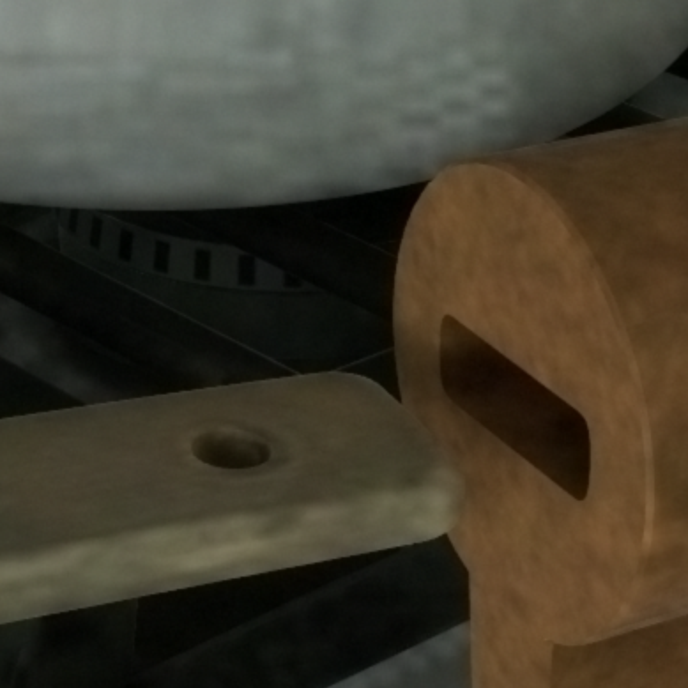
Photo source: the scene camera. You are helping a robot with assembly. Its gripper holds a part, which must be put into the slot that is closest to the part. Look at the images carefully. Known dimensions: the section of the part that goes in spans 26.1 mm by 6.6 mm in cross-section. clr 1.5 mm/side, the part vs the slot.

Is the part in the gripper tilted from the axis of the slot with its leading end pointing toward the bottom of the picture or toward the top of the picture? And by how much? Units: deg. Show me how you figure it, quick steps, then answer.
Leading end at [424, 446]
30 mm back along its center line: [130, 496]
If it were straight, that would be at [135, 518]
The difference has a component of 21.9 px toward the top of the picture
At about 10.91 px/mm, that's 21.9 / 10.91 = 2.0 mm
Its back end leans asin(2.0 / 30) = 4° that way, so its leading end points toward the bottom of the picture
=> 4° down
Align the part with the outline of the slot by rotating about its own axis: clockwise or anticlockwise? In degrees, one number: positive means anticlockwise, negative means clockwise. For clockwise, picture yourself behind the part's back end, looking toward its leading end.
3
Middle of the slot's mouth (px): [512, 405]
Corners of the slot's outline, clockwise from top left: [439, 307], [592, 421], [588, 509], [438, 390]
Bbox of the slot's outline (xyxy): [438, 307, 592, 509]
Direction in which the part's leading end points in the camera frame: [0.81, -0.16, 0.56]
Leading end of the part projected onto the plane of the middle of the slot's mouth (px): [515, 423]
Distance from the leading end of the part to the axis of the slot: 1.8 mm
